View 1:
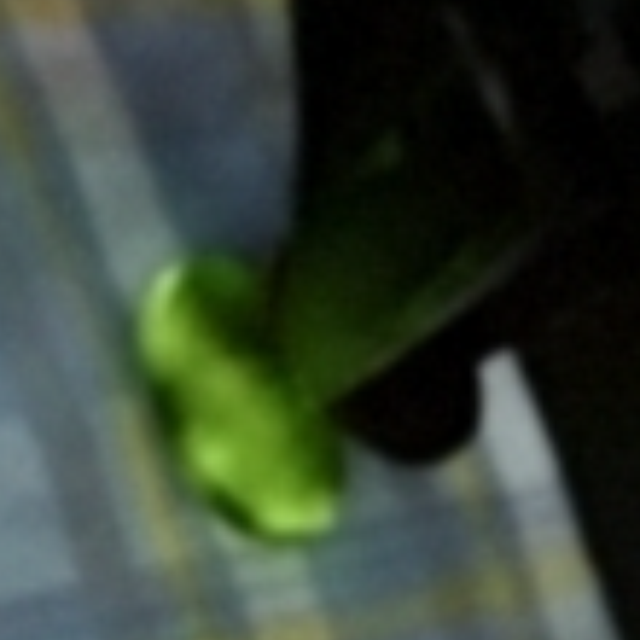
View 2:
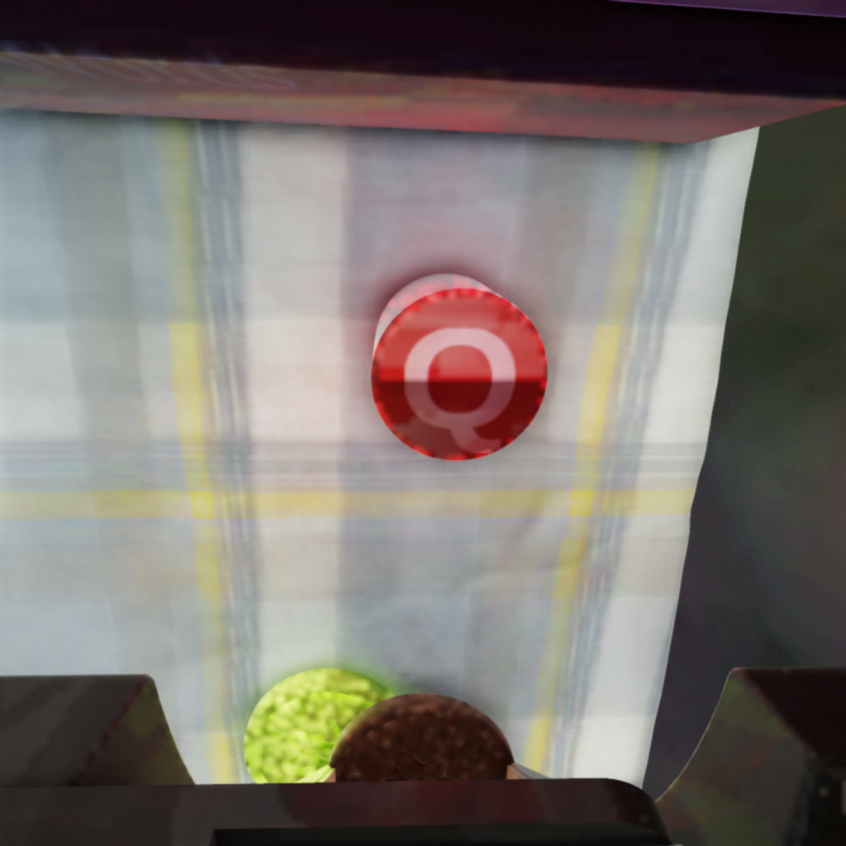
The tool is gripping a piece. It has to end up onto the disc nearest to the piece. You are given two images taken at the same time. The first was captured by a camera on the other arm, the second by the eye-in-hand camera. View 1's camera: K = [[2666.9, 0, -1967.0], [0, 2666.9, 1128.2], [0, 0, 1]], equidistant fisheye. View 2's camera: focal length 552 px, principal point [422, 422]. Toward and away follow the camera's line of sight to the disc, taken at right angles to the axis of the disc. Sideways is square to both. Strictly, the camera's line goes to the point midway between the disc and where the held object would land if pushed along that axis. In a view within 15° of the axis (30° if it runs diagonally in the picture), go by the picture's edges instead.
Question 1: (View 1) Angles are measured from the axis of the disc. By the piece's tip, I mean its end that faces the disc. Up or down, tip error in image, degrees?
Down 13.3°
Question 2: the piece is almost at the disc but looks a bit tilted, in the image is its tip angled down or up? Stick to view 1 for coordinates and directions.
its tip is angled down.
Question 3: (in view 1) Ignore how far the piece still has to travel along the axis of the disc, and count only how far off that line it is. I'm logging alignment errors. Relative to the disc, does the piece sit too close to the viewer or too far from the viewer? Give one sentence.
It sits too far from the viewer.
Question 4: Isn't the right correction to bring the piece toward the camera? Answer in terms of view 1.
Yes
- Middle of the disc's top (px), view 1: [257, 391]
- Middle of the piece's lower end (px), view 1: [365, 353]
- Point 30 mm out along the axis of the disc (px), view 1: [379, 322]
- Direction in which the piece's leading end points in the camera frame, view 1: [0.09, 0.35, 0.93]
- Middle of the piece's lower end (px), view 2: [421, 770]
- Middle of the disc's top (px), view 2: [325, 754]
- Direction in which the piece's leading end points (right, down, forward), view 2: [-0.04, -0.11, 0.99]
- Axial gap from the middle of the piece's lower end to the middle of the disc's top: 6.8 mm
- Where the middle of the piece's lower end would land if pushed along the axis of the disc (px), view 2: [420, 747]
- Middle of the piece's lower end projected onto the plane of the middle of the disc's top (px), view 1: [339, 368]
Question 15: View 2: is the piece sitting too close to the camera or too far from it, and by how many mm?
too close to the camera, 2.2 mm
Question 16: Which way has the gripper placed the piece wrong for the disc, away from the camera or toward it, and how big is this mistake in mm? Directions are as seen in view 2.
Toward the camera, 2.2 mm.
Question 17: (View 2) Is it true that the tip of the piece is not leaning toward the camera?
Yes
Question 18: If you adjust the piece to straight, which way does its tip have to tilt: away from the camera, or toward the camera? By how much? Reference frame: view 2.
Toward the camera, 13.3 degrees
